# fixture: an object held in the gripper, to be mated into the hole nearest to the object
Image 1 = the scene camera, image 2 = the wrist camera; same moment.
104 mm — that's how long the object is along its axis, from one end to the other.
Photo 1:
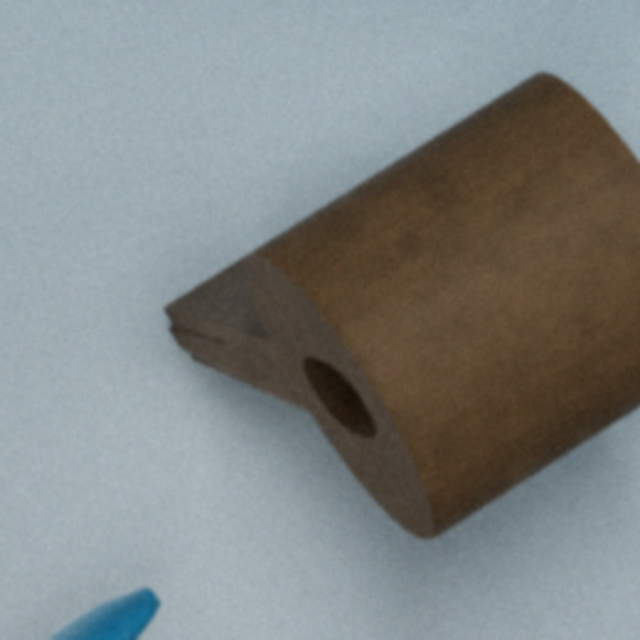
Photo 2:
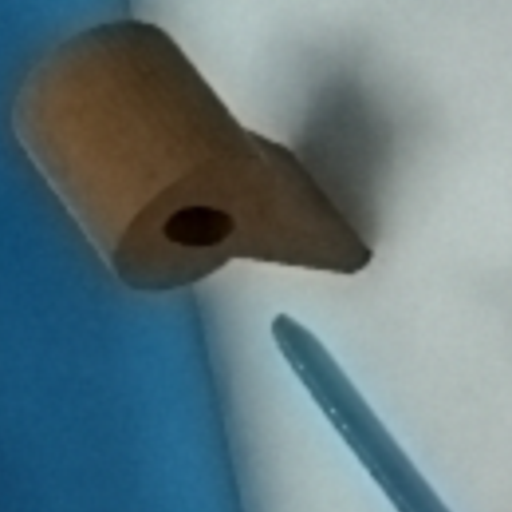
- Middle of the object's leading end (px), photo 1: (152, 596)
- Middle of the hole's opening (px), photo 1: (339, 397)
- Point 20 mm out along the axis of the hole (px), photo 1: (164, 508)
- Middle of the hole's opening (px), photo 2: (200, 227)
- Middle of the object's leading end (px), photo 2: (281, 318)
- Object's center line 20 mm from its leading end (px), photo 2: (350, 410)
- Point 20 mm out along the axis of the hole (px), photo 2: (264, 313)
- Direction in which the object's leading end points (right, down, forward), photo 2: [-0.60, -0.72, 0.35]
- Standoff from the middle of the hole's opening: 26.4 mm
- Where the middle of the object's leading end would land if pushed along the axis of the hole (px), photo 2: (192, 200)
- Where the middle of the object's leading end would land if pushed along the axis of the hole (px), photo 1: (385, 448)
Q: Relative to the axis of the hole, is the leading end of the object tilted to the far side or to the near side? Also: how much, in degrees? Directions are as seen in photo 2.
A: Far side, 4.7°
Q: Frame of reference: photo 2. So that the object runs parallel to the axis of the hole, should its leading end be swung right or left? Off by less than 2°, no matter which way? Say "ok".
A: ok
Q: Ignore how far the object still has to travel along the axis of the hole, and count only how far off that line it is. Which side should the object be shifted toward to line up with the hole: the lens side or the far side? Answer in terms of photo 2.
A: the far side
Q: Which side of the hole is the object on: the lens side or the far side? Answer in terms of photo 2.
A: the lens side
